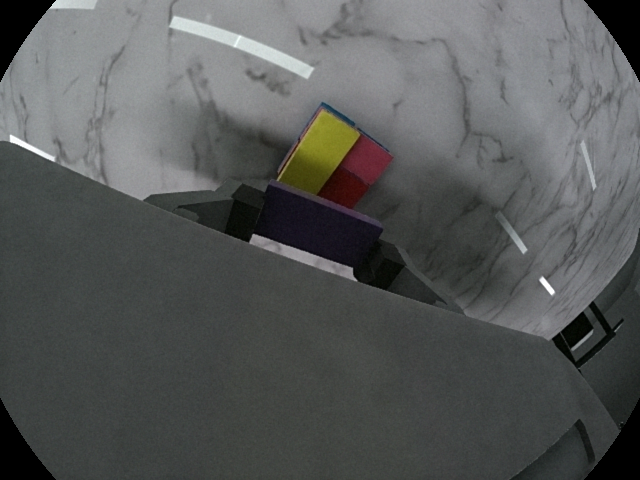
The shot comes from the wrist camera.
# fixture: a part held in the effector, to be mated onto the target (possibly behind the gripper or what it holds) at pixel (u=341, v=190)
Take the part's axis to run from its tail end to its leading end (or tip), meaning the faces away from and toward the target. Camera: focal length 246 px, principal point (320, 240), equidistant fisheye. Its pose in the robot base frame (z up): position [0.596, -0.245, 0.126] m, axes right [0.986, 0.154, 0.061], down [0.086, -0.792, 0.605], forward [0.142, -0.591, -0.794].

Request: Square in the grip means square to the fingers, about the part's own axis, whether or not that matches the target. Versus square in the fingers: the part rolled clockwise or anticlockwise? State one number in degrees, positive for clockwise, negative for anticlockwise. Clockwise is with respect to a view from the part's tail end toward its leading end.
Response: -1.4

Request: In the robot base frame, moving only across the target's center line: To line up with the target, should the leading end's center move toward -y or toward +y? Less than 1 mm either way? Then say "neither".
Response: -y

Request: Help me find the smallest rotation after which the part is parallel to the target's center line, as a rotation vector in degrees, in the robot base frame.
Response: [7, 2, 0]

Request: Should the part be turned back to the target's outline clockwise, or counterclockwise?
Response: clockwise

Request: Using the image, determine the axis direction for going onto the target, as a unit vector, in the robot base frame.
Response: [0.00, 0.00, -1.00]

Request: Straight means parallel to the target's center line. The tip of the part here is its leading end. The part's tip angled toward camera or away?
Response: away

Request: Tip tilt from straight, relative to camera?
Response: 7.2° away from the camera.

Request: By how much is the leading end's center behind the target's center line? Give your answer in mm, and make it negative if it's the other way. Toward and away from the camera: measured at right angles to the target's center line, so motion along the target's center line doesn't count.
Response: -7.2

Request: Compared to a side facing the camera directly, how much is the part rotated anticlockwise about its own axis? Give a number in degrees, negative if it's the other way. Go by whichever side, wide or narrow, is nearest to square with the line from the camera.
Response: -27.1

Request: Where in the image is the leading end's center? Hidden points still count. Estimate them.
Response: (317, 222)

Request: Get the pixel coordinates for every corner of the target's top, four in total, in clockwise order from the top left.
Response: (333, 163), (370, 187), (347, 215), (311, 194)

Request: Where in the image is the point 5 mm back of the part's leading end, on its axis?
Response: (317, 228)

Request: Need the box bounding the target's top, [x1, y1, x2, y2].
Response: [311, 163, 370, 215]

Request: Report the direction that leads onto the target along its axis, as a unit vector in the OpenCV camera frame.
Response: [-0.06, -0.60, 0.79]

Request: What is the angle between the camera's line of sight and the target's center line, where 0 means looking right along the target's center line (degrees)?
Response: 27.1

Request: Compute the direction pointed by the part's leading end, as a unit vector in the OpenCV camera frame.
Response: [-0.04, -0.50, 0.86]

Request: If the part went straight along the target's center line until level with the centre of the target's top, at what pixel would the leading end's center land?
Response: (313, 183)
